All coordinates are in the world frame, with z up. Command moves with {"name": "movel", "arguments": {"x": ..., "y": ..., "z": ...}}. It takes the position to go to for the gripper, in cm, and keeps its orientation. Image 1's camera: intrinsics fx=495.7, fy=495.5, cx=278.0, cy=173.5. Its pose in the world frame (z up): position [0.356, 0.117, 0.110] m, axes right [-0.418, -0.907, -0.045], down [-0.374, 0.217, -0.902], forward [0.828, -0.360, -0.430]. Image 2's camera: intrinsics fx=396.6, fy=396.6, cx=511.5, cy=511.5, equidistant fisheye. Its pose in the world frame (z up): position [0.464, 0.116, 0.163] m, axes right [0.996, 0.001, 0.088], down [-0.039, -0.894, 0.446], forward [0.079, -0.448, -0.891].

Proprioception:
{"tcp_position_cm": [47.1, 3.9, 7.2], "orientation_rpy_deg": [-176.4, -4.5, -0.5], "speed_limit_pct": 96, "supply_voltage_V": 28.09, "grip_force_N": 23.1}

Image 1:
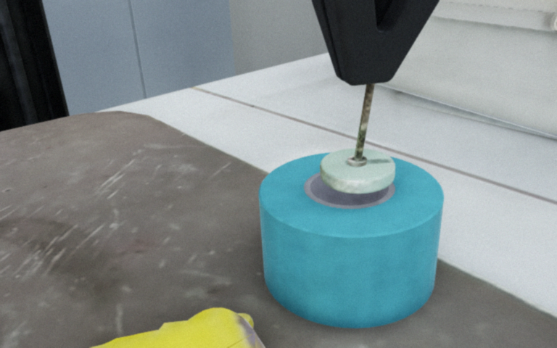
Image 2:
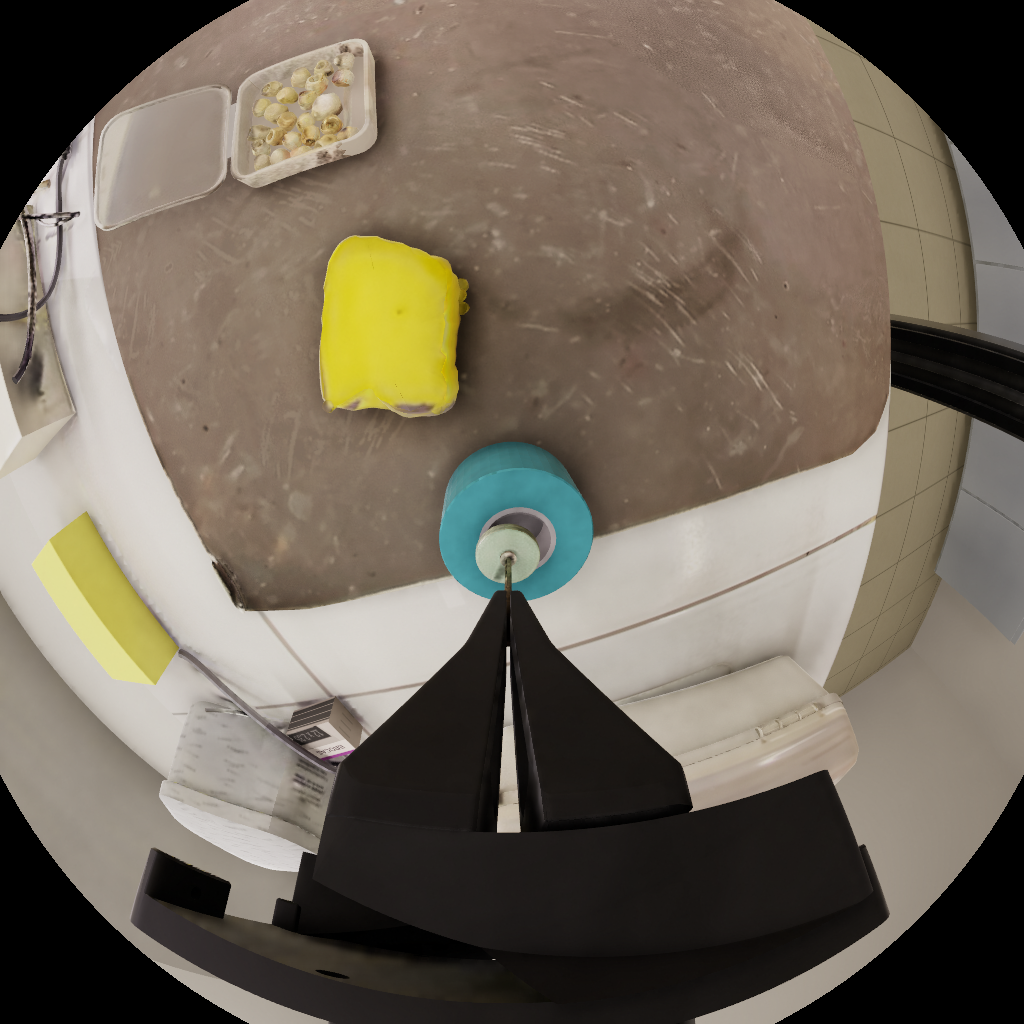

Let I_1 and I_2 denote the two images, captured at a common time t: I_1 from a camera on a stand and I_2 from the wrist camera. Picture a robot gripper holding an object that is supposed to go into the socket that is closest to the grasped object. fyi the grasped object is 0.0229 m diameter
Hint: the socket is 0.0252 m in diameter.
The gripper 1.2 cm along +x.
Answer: {"name": "movel", "arguments": {"x": 48.3, "y": 3.9, "z": 7.2}}
